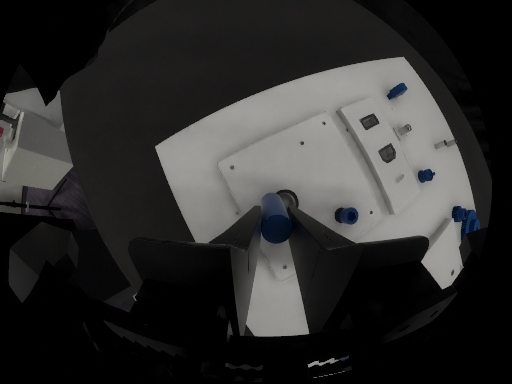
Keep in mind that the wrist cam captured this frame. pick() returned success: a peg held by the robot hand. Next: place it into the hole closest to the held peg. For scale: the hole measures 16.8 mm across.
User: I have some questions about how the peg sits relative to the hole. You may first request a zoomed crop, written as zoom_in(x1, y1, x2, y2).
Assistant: zoom_in(210, 160, 310, 260)
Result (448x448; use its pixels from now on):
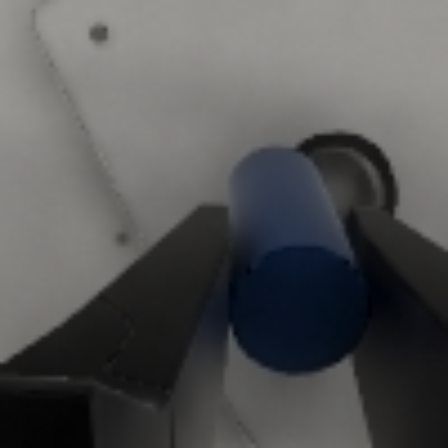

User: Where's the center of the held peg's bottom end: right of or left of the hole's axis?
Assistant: Left

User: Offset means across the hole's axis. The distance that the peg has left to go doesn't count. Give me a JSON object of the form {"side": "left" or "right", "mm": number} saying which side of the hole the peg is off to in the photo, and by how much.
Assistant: {"side": "left", "mm": 11.0}

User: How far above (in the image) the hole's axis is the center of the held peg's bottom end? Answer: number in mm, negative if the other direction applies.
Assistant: 0.6

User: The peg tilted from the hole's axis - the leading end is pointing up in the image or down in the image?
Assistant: Up

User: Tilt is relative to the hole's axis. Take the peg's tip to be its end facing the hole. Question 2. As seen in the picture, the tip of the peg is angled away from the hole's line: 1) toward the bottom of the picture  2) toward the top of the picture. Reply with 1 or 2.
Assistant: 2

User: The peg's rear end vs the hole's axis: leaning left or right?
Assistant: Left

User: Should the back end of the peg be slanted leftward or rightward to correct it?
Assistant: It should be slanted rightward.

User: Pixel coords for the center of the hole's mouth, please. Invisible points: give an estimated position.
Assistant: (336, 195)

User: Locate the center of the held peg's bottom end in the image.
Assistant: (275, 191)

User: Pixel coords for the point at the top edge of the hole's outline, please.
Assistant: (335, 145)

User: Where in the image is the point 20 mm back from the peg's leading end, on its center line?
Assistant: (282, 228)

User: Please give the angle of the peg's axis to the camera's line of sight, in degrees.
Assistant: 16.0

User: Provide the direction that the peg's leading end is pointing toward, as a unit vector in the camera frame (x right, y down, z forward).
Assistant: [0.02, -0.21, 0.98]

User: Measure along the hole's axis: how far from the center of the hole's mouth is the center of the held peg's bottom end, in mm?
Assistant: Can't tell exactly from nearly end-on: roughly 0 to 15 mm. A look from the side would help.

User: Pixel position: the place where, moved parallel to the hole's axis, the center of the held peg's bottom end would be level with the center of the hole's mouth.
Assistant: (273, 192)

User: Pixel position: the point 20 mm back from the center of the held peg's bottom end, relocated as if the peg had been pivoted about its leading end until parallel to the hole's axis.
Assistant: (287, 186)
